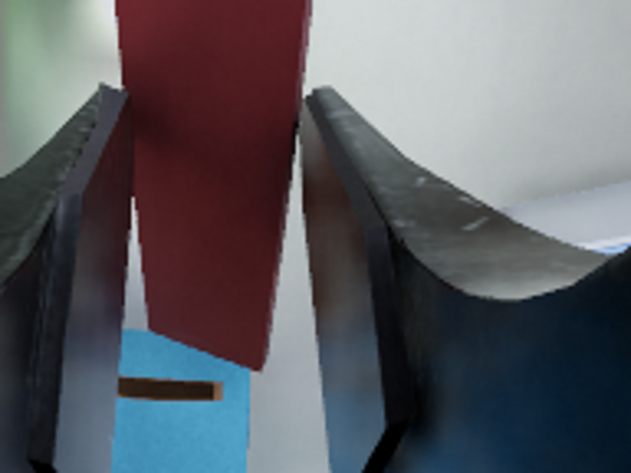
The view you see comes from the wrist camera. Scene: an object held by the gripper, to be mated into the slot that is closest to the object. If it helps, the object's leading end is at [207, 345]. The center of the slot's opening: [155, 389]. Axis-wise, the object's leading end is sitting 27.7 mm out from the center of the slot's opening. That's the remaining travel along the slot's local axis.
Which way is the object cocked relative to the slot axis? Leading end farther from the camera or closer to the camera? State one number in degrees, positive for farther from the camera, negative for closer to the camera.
7
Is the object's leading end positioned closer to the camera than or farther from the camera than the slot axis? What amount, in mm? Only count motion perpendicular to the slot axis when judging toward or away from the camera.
4.9 mm closer
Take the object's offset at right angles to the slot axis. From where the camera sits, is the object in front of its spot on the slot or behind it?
in front
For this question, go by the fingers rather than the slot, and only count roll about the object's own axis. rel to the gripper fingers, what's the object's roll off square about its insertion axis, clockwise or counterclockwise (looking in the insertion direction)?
clockwise
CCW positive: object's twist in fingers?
-24°
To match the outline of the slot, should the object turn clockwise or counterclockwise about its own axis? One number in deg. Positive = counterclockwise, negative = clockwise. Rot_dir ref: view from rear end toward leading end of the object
20
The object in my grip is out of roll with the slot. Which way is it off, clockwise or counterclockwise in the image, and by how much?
Clockwise, by 20°.
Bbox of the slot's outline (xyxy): [97, 375, 214, 400]
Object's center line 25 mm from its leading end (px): [206, 293]
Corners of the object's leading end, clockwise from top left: [155, 317], [267, 359], [260, 374], [148, 331]
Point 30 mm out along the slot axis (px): [150, 324]
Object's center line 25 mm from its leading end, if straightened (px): [207, 280]
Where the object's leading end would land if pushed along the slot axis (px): [206, 404]
